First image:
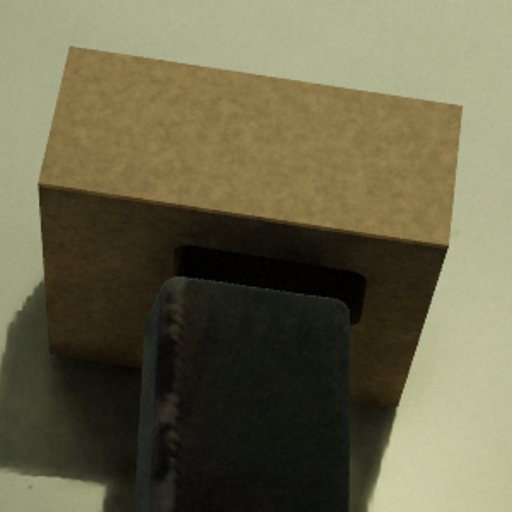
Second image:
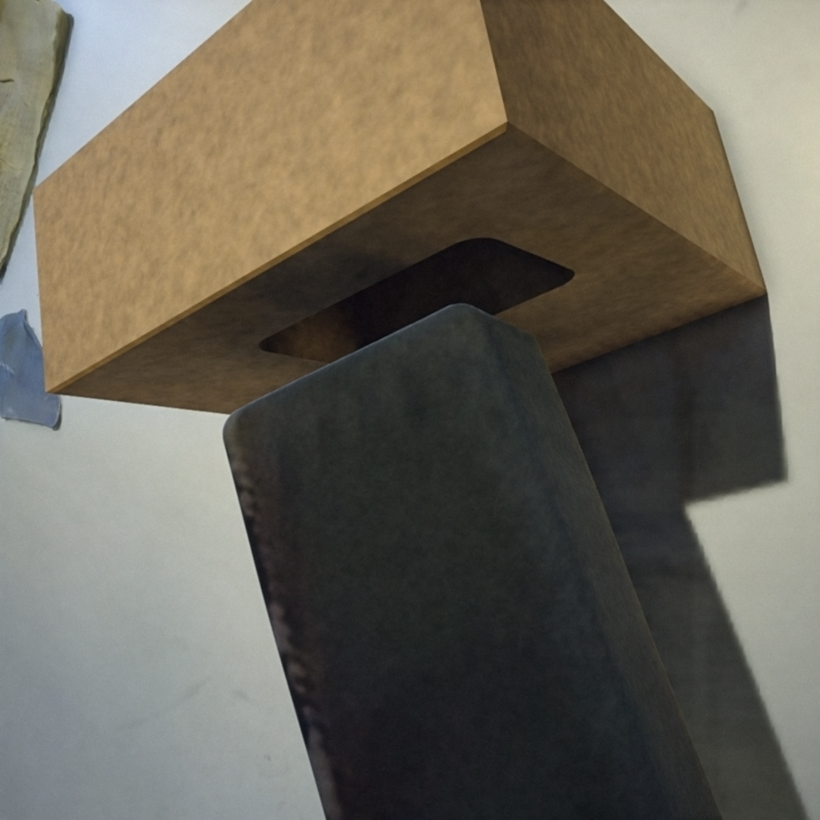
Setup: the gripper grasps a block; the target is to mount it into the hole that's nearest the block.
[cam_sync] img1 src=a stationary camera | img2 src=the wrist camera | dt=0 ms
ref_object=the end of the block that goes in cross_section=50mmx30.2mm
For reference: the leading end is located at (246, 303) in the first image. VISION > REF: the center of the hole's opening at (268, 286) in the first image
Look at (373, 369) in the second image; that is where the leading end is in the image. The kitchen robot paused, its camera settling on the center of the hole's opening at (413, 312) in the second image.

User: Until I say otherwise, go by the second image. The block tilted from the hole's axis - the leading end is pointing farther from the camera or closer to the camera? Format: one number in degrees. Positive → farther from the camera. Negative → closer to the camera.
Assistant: 1

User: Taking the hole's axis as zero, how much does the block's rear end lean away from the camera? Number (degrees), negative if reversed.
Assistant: -1

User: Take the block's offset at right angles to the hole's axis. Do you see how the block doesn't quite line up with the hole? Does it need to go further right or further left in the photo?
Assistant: It needs to go further right.

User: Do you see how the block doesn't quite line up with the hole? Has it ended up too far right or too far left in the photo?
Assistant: It's ended up too far left.

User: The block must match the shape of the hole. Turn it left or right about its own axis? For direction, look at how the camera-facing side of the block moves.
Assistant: Left

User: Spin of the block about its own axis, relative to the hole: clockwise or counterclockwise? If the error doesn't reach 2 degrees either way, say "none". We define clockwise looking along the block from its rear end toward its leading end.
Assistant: Clockwise

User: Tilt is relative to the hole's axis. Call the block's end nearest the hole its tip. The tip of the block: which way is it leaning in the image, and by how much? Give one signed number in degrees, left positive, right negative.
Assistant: 8°

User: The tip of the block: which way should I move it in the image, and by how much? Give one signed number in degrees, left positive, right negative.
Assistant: -8°

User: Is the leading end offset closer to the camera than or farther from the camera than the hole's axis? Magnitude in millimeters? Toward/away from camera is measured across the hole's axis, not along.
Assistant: Closer, 3 mm
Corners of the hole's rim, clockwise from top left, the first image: (174, 242), (371, 272), (358, 327), (171, 299)
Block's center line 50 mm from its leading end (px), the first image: (240, 491)
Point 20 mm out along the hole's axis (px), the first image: (258, 354)
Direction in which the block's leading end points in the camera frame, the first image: [0.02, -0.90, 0.44]
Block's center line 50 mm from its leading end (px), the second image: (468, 666)
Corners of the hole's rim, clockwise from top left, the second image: (247, 347), (480, 228), (584, 275), (365, 371)
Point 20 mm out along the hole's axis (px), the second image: (433, 422)
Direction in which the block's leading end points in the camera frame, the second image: [-0.30, -0.92, 0.27]
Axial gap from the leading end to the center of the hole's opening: 10 mm
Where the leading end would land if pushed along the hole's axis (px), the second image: (364, 315)
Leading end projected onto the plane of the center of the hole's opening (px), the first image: (251, 270)

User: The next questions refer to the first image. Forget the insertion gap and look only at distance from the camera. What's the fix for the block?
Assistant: Move it away from the camera.

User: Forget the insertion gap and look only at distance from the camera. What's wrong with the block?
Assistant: Too close to the camera.
